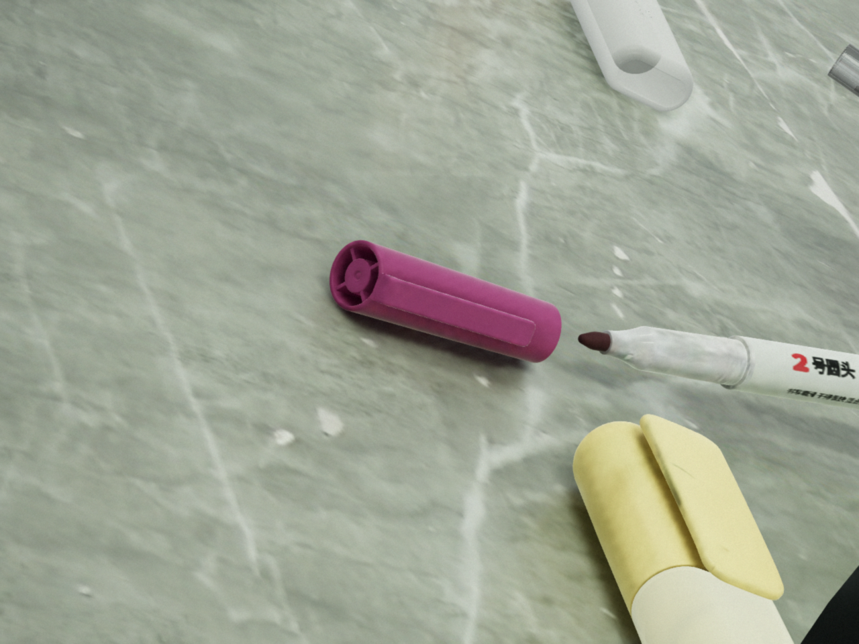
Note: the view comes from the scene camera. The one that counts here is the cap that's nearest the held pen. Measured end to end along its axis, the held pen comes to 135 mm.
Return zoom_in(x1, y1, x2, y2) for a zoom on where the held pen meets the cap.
zoom_in(520, 230, 770, 480)
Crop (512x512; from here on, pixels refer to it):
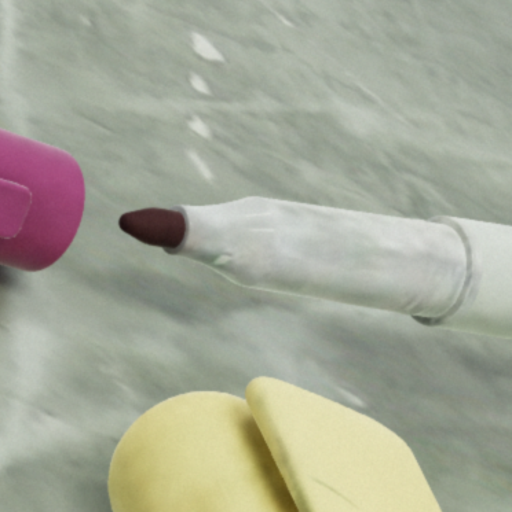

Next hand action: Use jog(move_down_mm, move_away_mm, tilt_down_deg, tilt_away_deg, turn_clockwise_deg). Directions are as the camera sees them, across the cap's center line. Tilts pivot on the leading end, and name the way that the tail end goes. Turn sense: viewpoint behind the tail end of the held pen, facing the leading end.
jog(1.1, 2.6, 7, 2, 0)
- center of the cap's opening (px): [43, 210]
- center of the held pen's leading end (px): [121, 221]
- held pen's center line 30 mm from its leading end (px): [391, 263]
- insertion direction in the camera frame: [-0.78, -0.23, -0.58]
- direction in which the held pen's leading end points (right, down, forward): [-0.83, -0.13, -0.55]

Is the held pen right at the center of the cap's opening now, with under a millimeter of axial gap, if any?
no
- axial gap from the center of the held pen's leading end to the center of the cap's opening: 6.3 mm
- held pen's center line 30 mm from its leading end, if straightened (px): [373, 299]
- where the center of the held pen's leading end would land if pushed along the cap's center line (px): [65, 204]
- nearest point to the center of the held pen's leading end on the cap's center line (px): [99, 227]
